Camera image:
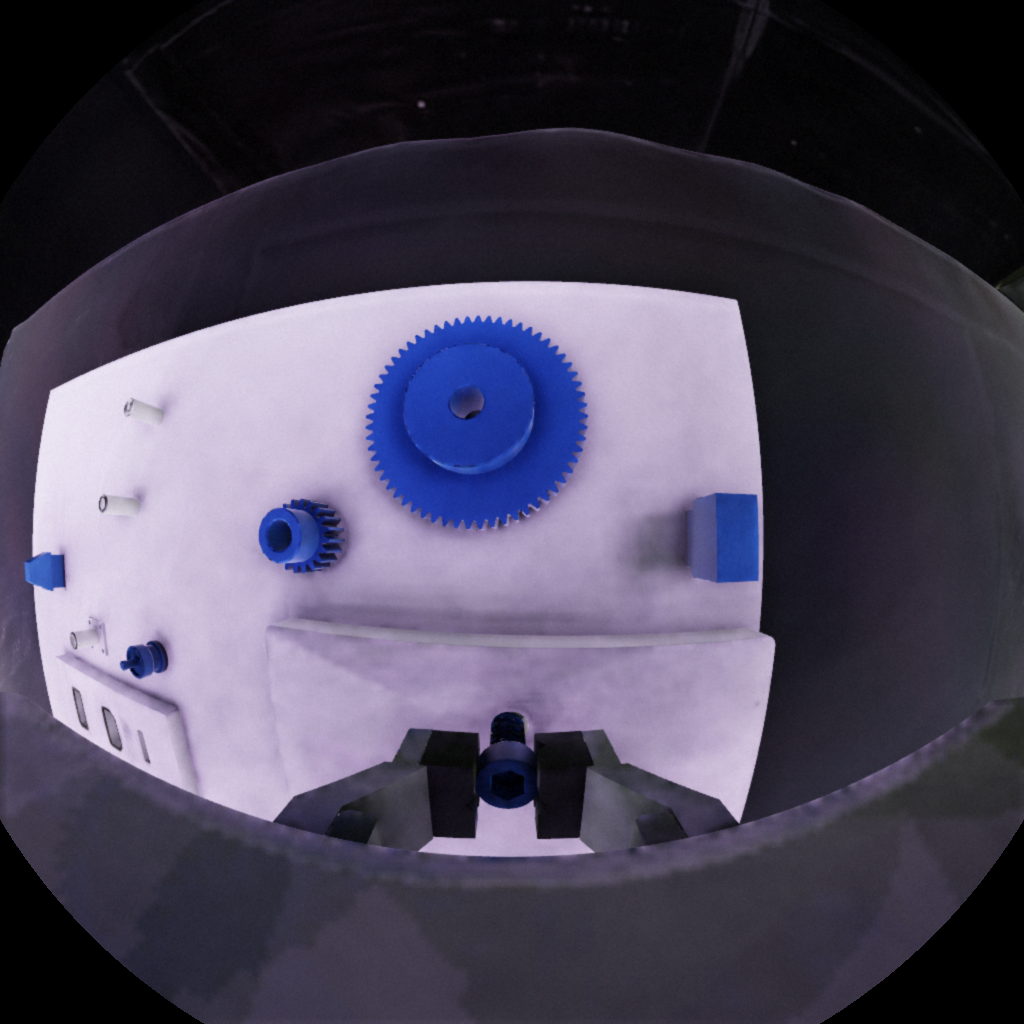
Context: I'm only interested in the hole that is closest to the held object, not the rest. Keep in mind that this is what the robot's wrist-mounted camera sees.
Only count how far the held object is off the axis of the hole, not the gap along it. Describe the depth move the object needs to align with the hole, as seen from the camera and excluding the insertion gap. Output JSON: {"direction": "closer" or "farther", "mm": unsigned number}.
{"direction": "farther", "mm": 3.4}
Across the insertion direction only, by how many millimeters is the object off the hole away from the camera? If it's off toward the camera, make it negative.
-3.4 mm
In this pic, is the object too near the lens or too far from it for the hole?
Too near
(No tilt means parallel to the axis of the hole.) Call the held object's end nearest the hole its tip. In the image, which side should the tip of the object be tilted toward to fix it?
Right
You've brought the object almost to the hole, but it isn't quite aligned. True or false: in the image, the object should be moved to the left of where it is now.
False
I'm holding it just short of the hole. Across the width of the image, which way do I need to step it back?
To the right.
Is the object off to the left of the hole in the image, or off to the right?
It's off to the left.
